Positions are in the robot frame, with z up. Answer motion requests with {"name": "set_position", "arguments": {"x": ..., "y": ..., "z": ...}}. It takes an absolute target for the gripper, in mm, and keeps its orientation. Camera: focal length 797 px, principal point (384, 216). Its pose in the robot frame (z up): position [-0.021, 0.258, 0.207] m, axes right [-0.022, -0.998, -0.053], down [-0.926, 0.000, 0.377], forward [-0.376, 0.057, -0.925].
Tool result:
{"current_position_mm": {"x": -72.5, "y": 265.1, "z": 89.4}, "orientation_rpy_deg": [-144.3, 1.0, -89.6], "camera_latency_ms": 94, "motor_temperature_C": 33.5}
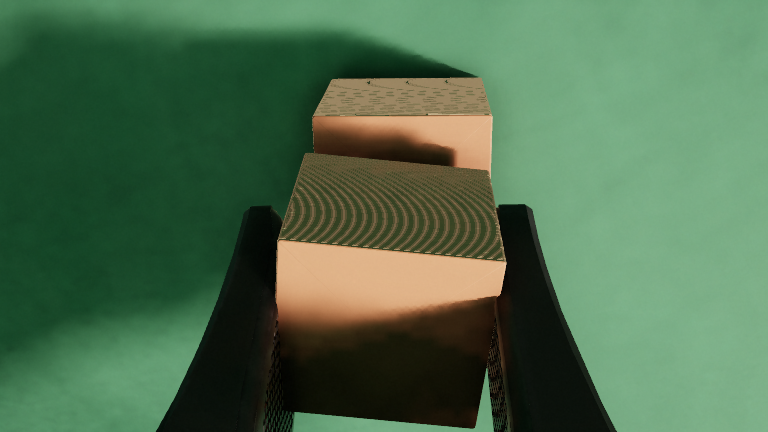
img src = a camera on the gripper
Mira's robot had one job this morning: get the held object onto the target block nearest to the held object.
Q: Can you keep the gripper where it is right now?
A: {"name": "set_position", "arguments": {"x": -72.5, "y": 265.1, "z": 89.4}}
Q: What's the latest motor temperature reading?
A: 33.5 C
